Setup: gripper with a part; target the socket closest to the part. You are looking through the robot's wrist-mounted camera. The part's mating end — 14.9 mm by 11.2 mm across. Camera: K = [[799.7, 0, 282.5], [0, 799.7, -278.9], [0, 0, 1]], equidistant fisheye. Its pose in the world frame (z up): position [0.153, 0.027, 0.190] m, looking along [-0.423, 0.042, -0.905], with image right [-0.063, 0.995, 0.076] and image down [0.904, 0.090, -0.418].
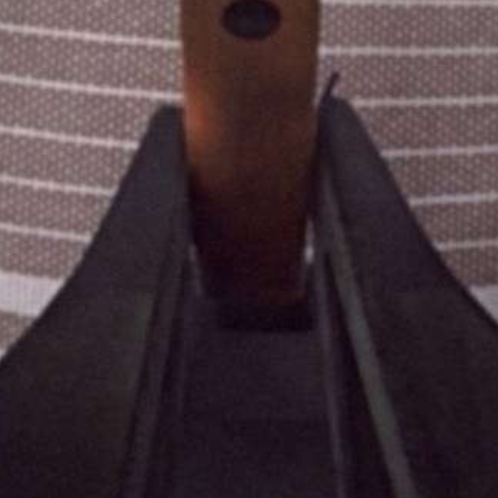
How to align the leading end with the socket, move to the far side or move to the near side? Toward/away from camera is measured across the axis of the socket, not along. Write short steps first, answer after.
Leading end at (250, 277), socket at (263, 305)
Gap along the axis ≈ 15.2 mm
Pushed straight in, it lands at (248, 336)
Its miss has a component of 32.2 px to the near side
Scale that way ≈ 4.46 px/mm
Offset = 32.2 / 4.46 = 7.2 mm
=> far side
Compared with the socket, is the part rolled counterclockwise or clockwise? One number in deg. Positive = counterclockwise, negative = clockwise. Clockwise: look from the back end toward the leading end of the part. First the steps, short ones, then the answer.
Across its leading end, its midline runs from (202, 275) to (298, 278)
Matched to the socket, that would run from (202, 275) to (298, 278)
So it's rolled about 0°
=> 0
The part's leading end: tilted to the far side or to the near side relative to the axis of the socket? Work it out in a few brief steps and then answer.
If it were straight, the part would be seen about 42° from end-on
It's seen about 29° from end-on
Its back end leans 42 - 29 = 13° to the near side, so its leading end points to the far side
=> far side
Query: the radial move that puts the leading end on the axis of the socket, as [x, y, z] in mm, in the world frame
[-4.0, 2.4, -5.9]
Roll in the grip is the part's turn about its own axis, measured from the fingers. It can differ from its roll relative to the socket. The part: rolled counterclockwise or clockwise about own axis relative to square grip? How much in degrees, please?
2 deg clockwise
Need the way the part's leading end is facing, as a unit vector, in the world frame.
[0.69, 0.06, -0.72]
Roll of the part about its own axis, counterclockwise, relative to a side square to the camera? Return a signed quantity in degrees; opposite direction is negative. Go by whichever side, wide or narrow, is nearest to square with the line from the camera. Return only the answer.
0
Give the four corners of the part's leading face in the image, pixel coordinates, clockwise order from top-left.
(204, 247), (297, 250), (298, 307), (199, 304)
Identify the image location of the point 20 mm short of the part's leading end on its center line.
(251, 206)
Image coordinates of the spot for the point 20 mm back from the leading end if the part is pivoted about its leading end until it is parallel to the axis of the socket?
(252, 181)
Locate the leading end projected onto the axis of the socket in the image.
(266, 245)
